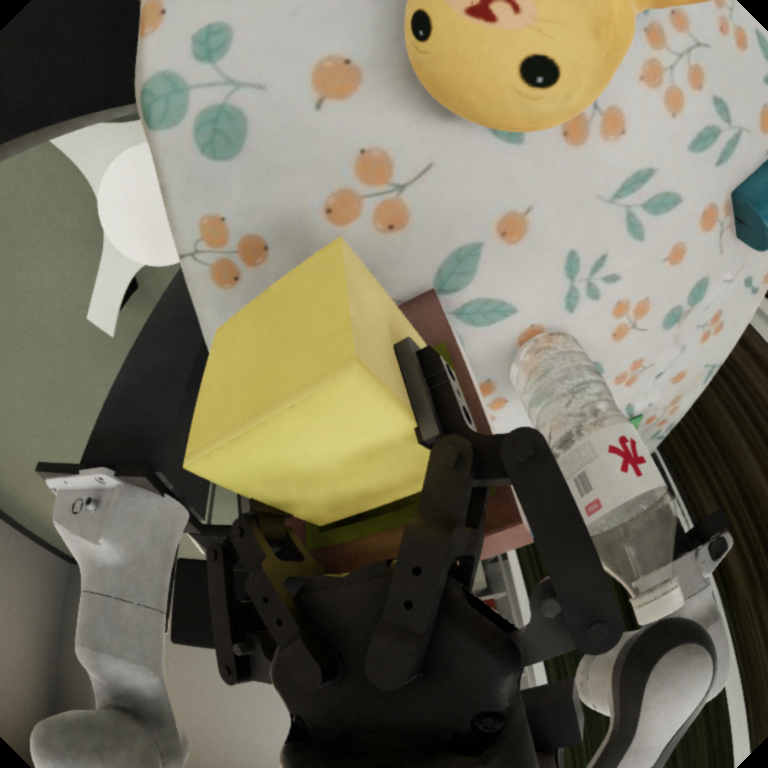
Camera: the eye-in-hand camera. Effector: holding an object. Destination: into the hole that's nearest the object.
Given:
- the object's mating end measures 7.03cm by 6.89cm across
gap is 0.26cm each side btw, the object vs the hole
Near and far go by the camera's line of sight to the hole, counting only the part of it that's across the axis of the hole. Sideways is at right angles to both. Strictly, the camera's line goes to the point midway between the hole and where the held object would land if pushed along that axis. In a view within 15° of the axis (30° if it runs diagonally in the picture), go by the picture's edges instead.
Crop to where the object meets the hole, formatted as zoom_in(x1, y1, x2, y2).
zoom_in(170, 300, 570, 700)
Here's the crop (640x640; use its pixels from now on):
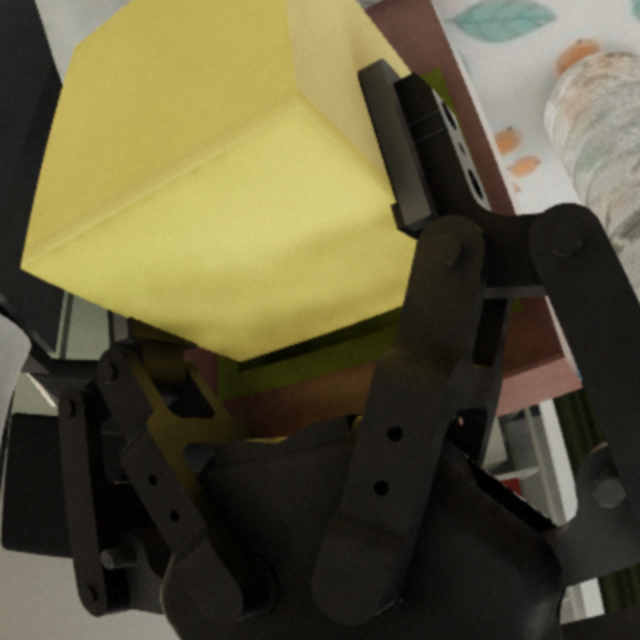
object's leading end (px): [330, 214]
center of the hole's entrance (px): [335, 227]
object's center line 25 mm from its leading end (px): [276, 173]
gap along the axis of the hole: 10.7 mm
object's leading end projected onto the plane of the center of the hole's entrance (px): [347, 231]
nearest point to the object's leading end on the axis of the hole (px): [318, 210]
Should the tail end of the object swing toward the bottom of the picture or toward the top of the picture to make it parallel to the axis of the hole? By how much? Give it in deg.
4° up
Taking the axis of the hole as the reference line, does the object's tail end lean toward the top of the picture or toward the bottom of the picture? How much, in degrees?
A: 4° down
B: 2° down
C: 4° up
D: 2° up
A
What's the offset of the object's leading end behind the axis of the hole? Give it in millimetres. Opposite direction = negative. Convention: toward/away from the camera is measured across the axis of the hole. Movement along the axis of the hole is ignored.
-4.6
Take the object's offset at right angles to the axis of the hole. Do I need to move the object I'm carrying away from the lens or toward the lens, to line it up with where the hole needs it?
I need to move it away from the lens.
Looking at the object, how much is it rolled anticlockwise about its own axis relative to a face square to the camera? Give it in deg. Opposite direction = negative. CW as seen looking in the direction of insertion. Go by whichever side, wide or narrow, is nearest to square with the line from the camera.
-36
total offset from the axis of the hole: 4.8 mm
